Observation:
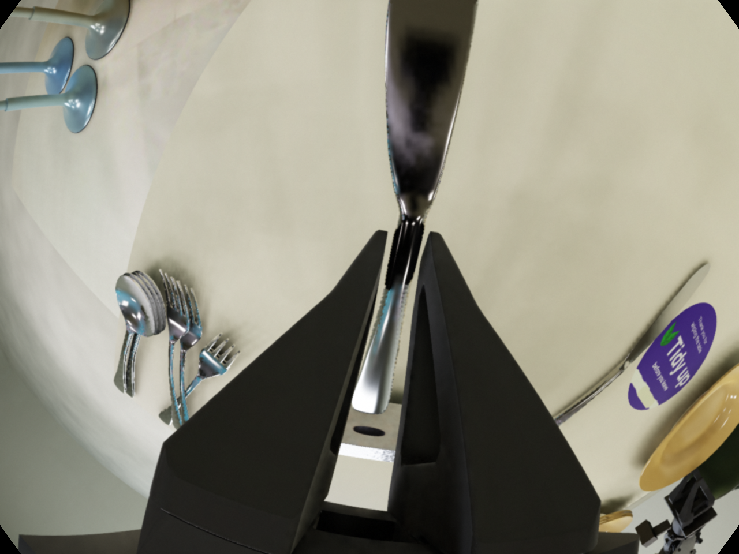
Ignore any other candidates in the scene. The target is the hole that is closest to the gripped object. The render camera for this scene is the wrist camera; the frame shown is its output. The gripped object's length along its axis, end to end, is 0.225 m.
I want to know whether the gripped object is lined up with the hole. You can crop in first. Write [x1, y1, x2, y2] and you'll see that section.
[280, 350, 400, 470]
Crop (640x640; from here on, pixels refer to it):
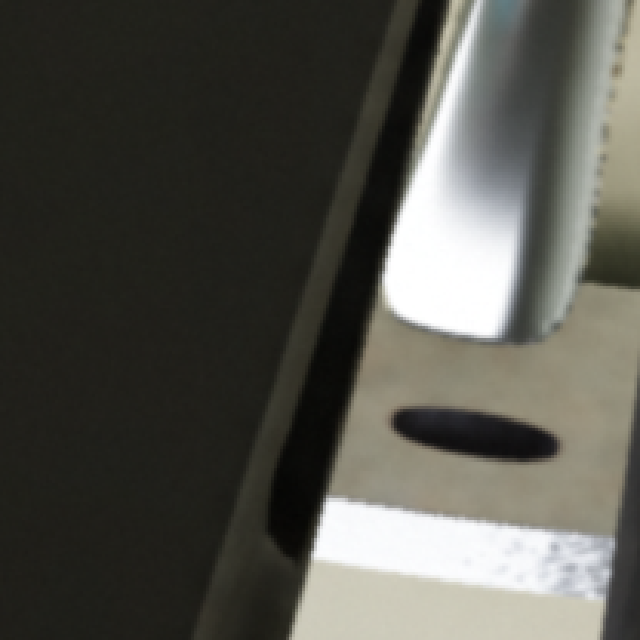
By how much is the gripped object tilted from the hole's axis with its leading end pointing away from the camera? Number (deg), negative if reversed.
-1
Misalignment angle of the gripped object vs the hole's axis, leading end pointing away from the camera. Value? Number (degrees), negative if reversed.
-1
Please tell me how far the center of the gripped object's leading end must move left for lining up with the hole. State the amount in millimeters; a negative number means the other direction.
-4.0
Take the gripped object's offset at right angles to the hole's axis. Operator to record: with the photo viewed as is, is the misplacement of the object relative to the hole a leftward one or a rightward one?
Leftward
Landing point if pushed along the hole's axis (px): [435, 448]
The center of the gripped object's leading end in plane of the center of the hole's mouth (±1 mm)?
No
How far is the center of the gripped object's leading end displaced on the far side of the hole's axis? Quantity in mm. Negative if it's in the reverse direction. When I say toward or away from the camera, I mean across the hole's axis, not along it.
-3.1
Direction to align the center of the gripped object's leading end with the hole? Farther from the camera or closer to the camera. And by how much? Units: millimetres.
Farther, 3.1 mm
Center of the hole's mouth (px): [475, 434]
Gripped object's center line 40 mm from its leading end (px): [517, 117]
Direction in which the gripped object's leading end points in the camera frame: [-0.11, 0.78, 0.62]
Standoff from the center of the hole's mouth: 32.1 mm
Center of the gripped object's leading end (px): [464, 334]
